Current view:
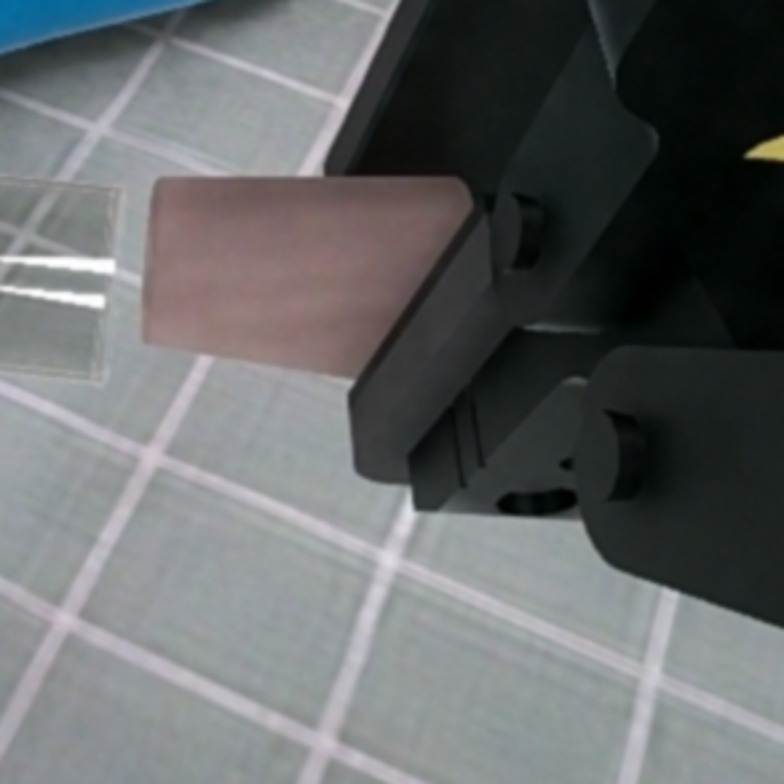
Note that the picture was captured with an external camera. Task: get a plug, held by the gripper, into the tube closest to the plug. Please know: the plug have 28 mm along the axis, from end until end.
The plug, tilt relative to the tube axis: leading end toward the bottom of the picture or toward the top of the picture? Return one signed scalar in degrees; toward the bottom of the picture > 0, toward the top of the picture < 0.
+1.2

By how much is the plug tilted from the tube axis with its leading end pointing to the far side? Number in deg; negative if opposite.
+0.4

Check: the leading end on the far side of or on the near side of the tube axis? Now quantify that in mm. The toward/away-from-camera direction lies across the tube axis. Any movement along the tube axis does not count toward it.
Unclear from this view: probably between 30.0 mm to the near side and 0.0 mm. A closer look or another angle would help.

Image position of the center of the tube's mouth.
[115, 285]

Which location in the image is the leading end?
[147, 260]

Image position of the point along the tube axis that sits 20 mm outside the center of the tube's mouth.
[323, 307]

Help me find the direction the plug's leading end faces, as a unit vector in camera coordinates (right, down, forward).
[-1.00, -0.08, 0.03]

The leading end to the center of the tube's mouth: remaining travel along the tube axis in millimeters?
2.5 mm

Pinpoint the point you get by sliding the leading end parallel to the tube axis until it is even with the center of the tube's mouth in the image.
[120, 257]
